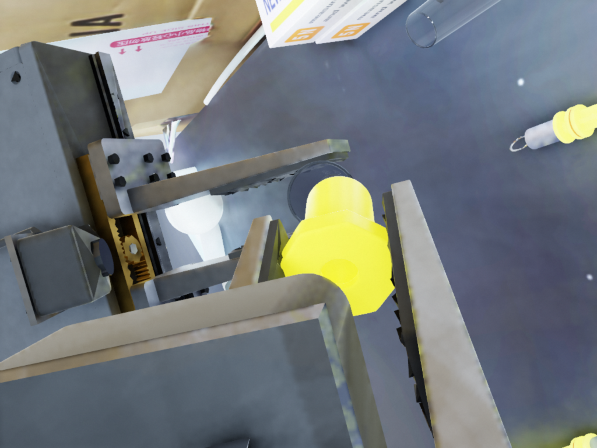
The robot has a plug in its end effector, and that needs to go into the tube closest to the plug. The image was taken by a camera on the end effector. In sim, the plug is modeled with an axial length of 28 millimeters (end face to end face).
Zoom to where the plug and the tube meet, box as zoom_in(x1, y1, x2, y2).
zoom_in(250, 110, 480, 340)
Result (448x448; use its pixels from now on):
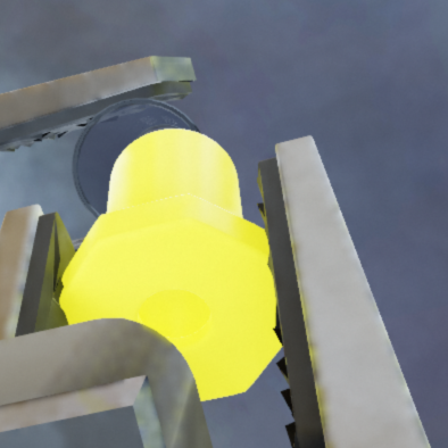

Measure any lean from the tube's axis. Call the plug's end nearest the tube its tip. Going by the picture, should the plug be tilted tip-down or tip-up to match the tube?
tip-down

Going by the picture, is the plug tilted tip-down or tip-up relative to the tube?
tip-up

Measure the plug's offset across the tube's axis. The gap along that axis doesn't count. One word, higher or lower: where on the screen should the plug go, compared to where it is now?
higher

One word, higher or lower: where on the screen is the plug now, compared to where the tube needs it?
lower

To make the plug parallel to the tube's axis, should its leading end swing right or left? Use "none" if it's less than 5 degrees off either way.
none
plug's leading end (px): (173, 183)
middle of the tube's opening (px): (140, 167)
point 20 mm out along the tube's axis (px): (132, 169)
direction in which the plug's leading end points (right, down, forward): [0.06, -0.53, 0.85]

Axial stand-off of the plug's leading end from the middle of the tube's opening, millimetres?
Unclear when looking along the axis: about 2 to 18 mm. A side view would settle it.
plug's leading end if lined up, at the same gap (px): (136, 168)
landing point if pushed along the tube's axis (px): (174, 181)
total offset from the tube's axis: 5.1 mm
